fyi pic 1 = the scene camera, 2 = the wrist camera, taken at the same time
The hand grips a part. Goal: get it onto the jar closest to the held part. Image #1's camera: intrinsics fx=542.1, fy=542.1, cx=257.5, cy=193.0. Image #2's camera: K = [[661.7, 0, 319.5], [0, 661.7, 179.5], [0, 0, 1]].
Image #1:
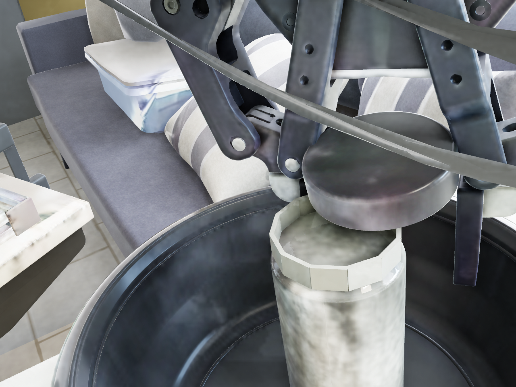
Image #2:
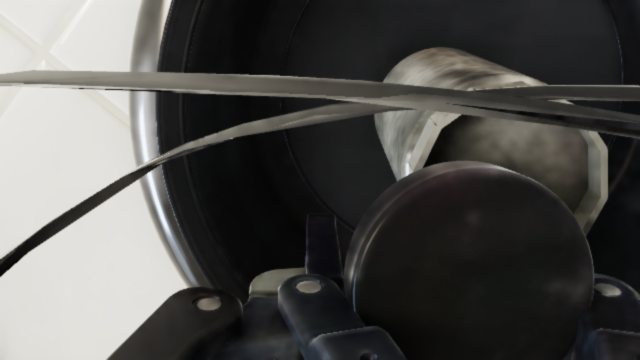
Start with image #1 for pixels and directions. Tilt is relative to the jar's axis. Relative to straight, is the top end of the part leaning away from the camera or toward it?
It leans 6 degrees toward the camera.

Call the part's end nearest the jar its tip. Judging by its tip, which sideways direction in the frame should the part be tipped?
Left

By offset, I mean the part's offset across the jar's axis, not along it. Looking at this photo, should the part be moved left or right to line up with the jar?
It should be moved left.

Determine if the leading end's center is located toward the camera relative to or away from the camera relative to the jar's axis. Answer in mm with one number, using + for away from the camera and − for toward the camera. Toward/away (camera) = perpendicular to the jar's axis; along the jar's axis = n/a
13.8

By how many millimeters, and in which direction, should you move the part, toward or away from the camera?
13.8 mm toward the camera
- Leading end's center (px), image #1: (380,180)
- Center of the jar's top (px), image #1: (335,225)
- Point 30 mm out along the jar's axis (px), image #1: (329,134)
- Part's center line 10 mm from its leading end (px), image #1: (376,153)
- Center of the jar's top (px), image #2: (511,184)
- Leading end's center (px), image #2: (457,274)
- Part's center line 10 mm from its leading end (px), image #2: (474,291)
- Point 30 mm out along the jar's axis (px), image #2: (564,240)
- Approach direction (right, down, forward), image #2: [0.00, -0.27, 0.96]
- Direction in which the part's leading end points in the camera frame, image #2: [-0.09, -0.16, 0.98]
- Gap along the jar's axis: 6.3 mm
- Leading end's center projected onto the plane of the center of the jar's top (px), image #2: (451,261)
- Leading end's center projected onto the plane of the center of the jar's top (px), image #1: (380,197)
